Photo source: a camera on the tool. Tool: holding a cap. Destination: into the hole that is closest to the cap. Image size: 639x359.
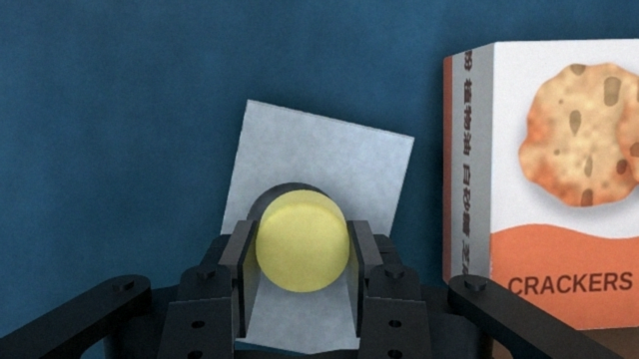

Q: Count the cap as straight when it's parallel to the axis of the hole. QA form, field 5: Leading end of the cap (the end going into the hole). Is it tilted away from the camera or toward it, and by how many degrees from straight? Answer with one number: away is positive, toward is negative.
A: -3°
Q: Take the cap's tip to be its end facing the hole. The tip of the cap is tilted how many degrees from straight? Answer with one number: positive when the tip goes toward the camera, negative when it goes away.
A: +3°
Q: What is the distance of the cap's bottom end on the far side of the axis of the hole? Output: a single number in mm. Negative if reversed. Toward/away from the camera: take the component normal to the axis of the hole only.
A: -0.8
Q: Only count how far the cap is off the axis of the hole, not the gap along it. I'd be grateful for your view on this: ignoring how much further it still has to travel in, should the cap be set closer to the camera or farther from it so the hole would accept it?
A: farther
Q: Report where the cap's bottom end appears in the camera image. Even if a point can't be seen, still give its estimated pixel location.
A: (303, 232)
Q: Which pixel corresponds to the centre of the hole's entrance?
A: (294, 230)
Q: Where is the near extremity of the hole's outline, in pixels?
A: (293, 182)
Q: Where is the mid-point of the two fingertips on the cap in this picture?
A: (303, 254)
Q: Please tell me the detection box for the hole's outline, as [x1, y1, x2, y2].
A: [245, 182, 342, 276]
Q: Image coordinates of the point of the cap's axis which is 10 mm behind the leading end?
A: (302, 241)
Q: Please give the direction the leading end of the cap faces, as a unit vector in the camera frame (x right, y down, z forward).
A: [-0.03, -0.21, 0.98]
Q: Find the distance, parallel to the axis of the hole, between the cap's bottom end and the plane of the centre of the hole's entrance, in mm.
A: 5.6 mm
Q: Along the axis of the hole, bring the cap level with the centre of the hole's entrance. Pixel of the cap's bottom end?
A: (302, 228)
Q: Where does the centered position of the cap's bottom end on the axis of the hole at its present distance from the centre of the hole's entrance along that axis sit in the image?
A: (294, 234)
